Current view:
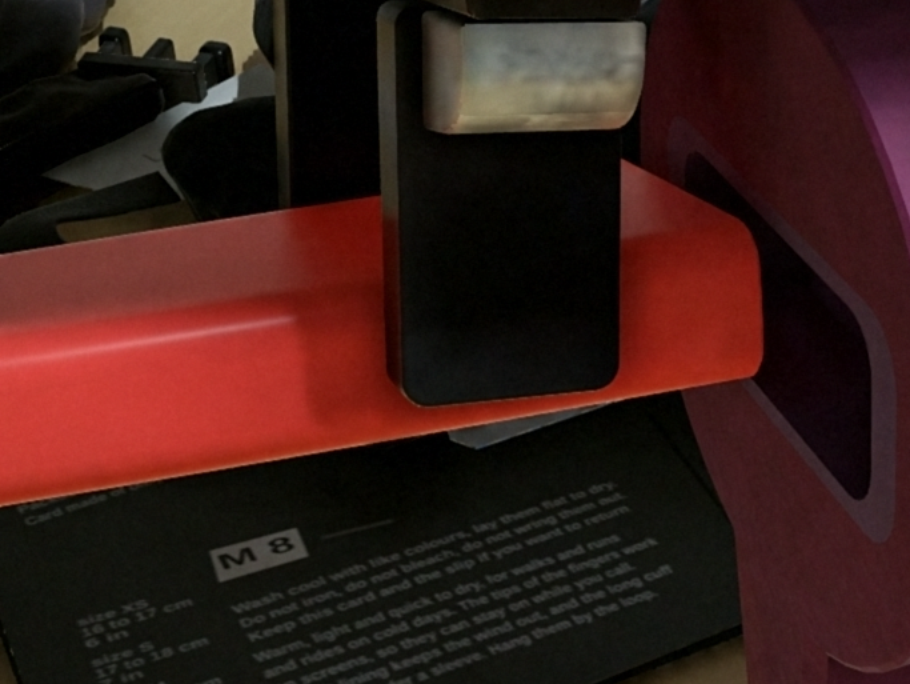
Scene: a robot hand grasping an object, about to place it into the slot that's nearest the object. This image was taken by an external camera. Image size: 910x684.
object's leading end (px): [685, 260]
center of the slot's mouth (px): [771, 316]
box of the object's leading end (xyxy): [616, 158, 764, 374]
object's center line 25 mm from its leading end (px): [469, 294]
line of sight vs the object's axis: 69.1°
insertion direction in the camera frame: [0.90, -0.22, 0.38]
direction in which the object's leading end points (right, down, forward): [0.89, -0.16, 0.43]
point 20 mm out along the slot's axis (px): [593, 359]
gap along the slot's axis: 3.2 mm
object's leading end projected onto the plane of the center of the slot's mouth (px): [711, 254]

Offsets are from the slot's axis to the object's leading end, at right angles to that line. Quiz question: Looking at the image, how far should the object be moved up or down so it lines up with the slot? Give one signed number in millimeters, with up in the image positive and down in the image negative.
-8.1 mm

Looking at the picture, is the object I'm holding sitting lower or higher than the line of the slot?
higher

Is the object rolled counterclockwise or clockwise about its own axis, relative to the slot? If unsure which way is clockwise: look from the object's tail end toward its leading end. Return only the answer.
counterclockwise

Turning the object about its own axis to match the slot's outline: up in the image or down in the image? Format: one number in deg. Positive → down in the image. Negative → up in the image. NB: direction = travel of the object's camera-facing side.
12.8

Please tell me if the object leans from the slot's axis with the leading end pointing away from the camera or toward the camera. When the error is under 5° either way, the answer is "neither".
neither

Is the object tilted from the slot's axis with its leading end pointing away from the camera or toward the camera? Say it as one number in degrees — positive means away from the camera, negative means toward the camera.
2.9

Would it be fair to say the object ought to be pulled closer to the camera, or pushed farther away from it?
pulled

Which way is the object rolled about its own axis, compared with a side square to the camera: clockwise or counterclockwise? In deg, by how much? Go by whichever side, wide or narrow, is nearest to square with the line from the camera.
16.3° clockwise

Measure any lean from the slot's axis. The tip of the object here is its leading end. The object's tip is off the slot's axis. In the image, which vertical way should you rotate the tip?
Up

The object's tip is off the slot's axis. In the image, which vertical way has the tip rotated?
Down
